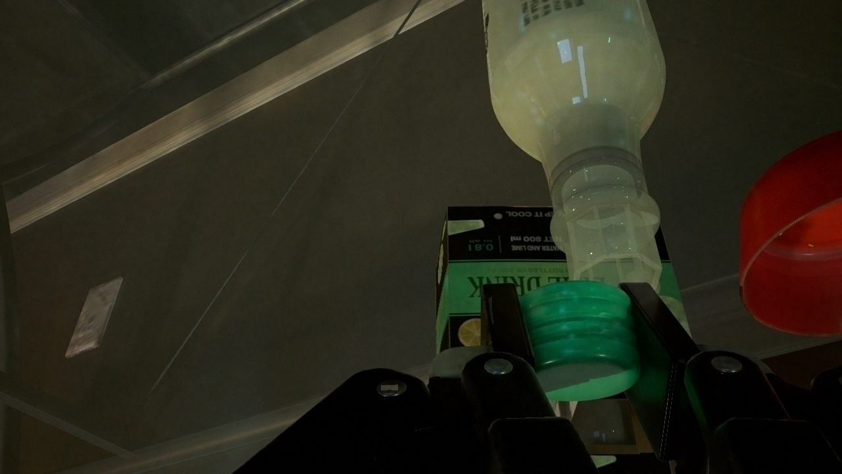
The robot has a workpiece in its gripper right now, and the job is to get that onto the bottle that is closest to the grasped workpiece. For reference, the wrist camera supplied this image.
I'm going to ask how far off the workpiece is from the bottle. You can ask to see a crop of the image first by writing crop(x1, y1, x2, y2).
crop(420, 174, 720, 474)
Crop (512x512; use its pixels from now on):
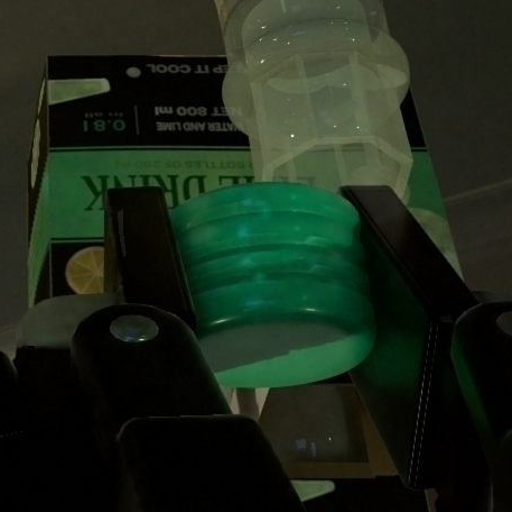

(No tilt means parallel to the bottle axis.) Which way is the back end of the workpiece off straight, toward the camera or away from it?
Away from the camera, by 8°.

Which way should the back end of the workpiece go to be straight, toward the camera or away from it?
Toward the camera, by 8°.

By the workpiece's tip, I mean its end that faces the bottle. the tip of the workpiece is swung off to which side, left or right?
right

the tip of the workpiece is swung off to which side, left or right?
right

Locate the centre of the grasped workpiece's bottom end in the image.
(256, 225)

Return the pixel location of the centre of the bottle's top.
(334, 182)

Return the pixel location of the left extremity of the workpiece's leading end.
(156, 236)

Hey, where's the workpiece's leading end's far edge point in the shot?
(266, 265)

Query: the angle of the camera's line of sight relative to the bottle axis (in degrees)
55°

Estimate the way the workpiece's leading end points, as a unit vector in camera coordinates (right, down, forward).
[0.01, -0.85, 0.52]

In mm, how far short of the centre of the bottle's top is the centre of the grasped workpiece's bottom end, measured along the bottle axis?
6.4 mm

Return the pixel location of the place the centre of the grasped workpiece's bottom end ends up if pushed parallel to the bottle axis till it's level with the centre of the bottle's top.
(250, 184)
